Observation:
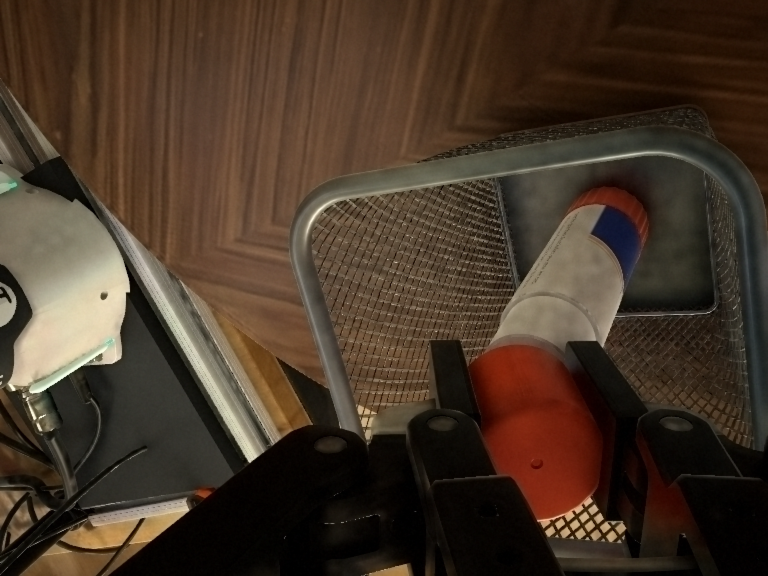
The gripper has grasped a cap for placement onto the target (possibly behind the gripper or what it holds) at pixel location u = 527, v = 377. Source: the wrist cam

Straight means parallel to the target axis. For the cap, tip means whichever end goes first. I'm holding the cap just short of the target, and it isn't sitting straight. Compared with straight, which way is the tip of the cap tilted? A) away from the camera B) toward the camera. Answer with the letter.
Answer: A
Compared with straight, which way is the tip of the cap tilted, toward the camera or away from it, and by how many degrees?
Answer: Away from the camera, 17°
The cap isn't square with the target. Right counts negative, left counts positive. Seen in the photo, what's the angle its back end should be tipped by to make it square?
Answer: 20°
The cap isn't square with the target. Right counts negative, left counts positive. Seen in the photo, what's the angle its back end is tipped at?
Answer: -20°
